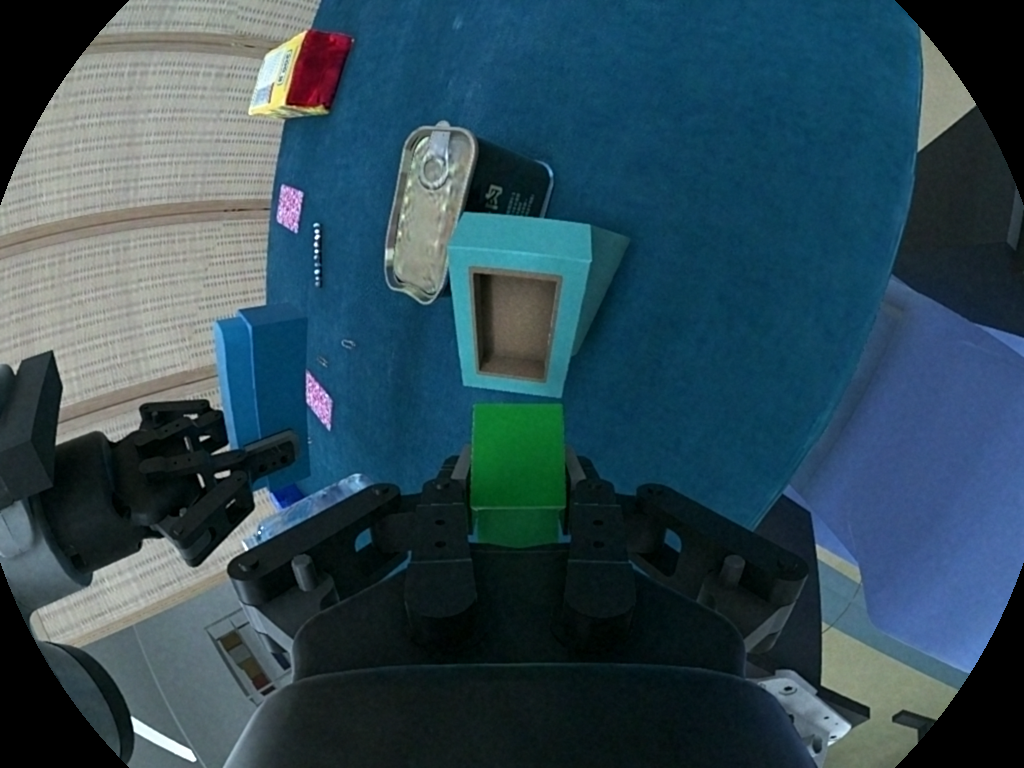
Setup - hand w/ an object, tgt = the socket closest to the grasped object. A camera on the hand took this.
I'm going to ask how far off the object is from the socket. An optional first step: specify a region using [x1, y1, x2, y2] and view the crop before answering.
[290, 160, 760, 630]
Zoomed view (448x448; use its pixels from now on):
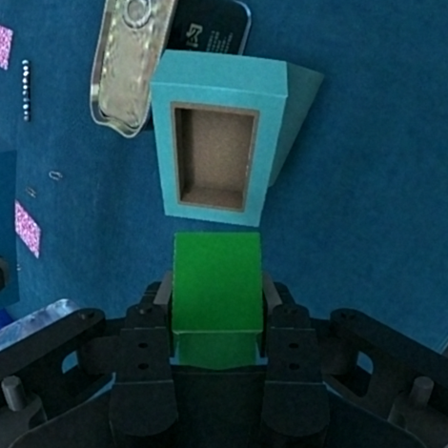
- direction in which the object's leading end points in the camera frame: [0.01, -0.92, 0.38]
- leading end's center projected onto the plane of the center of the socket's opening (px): [228, 182]
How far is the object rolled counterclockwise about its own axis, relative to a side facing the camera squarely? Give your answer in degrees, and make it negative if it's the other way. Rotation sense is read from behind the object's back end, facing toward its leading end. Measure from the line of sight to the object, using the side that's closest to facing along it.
0
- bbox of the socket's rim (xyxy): [174, 107, 255, 209]
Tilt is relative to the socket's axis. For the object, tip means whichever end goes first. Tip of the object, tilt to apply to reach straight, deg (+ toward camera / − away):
-13°
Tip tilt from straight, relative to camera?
13° toward the camera.
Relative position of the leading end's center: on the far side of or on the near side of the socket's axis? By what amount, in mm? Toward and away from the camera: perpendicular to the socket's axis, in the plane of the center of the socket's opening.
far side, 11 mm
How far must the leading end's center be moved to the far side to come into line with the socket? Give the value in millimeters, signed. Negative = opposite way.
-11
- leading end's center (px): [217, 255]
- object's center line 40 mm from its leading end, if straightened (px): [203, 342]
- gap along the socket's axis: 43 mm
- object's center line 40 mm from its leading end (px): [216, 346]
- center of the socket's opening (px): [212, 164]
